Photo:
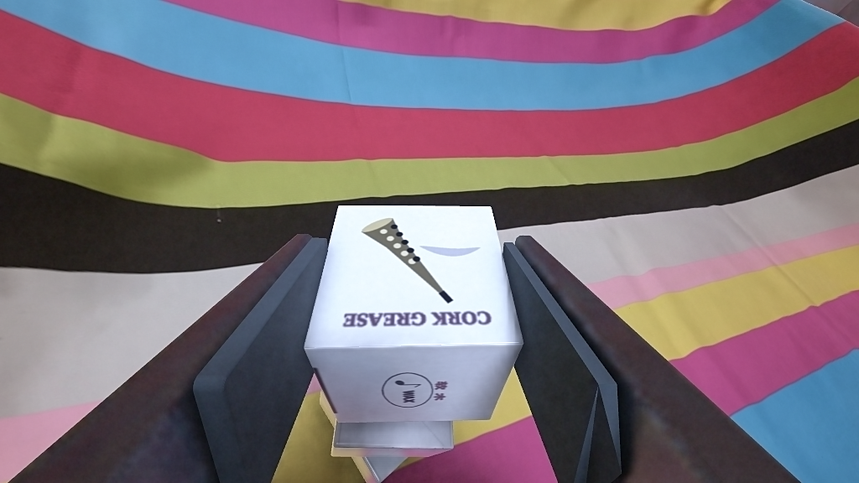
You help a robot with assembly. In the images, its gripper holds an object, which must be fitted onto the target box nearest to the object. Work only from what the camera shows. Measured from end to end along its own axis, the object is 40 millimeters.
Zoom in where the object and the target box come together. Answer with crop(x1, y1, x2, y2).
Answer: crop(240, 180, 530, 470)
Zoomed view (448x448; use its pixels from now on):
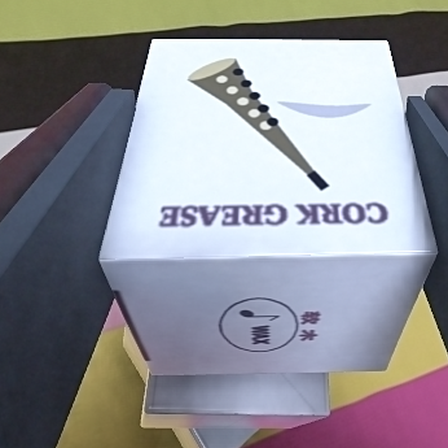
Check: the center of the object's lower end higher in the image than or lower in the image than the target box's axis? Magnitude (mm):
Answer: 0.1 mm higher
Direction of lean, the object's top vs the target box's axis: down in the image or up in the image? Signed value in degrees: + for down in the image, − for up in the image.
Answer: -9
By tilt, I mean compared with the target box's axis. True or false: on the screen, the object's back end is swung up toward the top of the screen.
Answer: True
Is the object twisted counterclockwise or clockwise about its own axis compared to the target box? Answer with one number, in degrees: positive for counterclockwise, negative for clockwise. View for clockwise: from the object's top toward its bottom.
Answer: 0
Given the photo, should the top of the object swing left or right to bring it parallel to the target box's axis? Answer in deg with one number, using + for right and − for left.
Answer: 13
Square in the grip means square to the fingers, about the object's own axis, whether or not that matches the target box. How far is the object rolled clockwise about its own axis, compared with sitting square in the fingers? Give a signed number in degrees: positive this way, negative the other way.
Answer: 0
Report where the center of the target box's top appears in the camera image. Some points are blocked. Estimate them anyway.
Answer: (245, 303)
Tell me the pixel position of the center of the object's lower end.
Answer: (270, 264)
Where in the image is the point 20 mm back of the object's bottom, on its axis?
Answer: (270, 204)
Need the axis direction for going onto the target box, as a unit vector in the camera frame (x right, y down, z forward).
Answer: [-0.26, 0.57, 0.78]
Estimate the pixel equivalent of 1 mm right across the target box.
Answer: 4.2
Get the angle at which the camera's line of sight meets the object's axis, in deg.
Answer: 28
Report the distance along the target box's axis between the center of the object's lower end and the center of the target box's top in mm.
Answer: 27.7 mm
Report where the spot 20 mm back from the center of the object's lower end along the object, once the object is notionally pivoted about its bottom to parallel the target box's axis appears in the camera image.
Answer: (298, 224)
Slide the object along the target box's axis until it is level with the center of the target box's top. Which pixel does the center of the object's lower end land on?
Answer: (242, 302)
